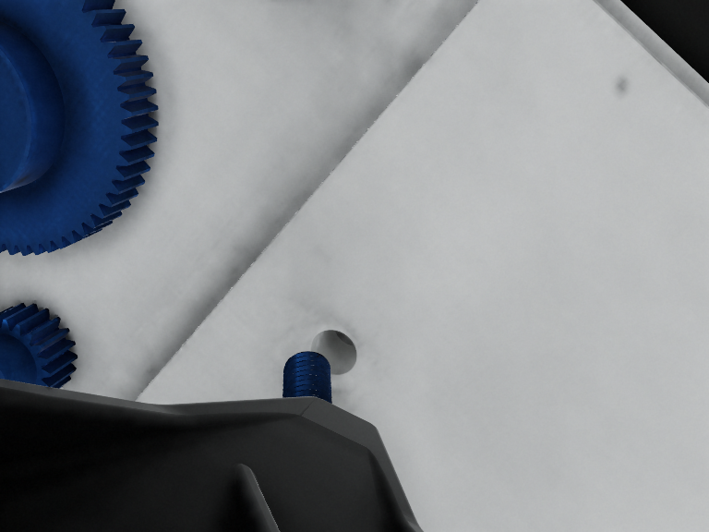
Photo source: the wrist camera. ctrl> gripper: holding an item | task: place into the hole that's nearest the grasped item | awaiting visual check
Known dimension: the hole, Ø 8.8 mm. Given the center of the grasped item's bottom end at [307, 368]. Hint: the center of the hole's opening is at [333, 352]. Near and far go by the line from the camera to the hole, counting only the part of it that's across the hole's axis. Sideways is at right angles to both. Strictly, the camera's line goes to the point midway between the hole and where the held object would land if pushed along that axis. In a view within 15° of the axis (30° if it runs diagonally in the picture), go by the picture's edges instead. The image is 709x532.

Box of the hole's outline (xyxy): [311, 330, 356, 374]
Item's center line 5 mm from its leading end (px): [307, 386]
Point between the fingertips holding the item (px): [312, 452]
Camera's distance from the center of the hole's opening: 15.4 cm
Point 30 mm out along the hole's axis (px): [272, 430]
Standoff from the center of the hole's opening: 11 mm
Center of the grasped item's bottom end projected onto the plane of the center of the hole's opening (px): [327, 344]
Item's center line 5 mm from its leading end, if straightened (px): [296, 380]

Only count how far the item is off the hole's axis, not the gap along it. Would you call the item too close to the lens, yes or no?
Yes

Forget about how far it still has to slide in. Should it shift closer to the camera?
No

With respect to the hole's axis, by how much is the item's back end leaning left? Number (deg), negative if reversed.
-23

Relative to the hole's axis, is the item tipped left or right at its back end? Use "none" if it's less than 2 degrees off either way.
Right
